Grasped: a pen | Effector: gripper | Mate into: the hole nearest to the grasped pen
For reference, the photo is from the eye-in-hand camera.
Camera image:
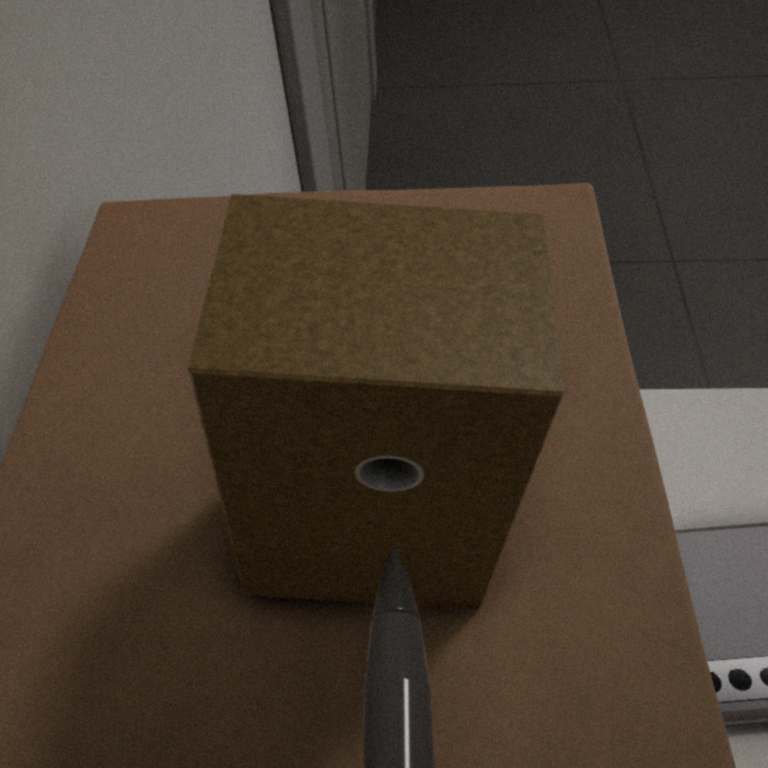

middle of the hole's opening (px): x=389, y=474
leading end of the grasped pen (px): x=394, y=549
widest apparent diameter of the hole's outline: 60 px
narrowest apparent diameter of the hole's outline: 31 px
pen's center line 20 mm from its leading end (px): x=397, y=676
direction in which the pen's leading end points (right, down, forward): [-0.01, -0.74, 0.67]
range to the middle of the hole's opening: 13.5 cm
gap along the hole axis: 16.1 mm
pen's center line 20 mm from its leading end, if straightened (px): x=389, y=680
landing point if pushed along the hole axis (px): x=397, y=460
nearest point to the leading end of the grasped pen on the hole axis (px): x=385, y=561

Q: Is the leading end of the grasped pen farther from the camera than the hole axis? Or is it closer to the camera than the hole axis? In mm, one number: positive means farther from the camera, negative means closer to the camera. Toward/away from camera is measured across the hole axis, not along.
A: -4.5

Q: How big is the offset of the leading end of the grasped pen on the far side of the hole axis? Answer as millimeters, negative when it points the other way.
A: -4.5

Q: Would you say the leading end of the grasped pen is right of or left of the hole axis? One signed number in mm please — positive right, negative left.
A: 1.3

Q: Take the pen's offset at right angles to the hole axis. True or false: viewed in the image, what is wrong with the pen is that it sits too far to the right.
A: True

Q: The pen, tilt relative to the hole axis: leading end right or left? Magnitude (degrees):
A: 3.1 degrees left

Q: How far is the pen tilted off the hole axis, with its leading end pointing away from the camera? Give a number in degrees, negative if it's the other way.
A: 4.9
